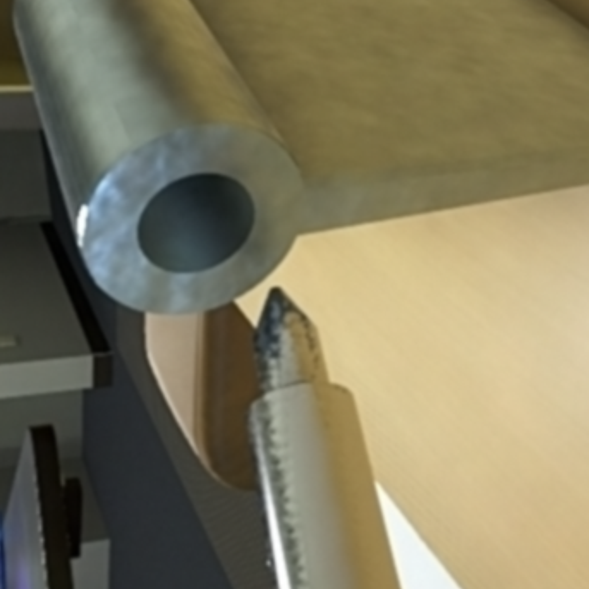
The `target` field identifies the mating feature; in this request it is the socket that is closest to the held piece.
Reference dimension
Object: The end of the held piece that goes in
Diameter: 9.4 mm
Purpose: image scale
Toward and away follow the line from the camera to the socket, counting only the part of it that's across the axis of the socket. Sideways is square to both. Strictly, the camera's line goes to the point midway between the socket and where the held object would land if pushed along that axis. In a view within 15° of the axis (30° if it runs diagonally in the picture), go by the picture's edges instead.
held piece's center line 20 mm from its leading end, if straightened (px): (362,454)
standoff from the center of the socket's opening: 2.9 mm
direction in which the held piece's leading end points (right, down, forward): [-0.14, -0.74, 0.66]

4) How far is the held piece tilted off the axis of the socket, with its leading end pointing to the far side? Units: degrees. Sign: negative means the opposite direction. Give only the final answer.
-13
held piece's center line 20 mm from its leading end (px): (318,502)

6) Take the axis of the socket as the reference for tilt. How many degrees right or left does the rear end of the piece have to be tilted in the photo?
14° right.

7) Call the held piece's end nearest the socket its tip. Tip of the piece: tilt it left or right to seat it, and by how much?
Left by 14°
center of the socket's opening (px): (196,224)
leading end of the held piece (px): (275,289)

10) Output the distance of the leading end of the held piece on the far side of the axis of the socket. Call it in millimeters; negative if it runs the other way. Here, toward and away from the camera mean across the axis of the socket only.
8.8

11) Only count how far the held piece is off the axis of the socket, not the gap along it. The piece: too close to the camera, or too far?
Too far

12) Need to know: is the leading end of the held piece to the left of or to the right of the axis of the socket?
right
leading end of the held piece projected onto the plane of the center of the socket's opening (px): (265,270)
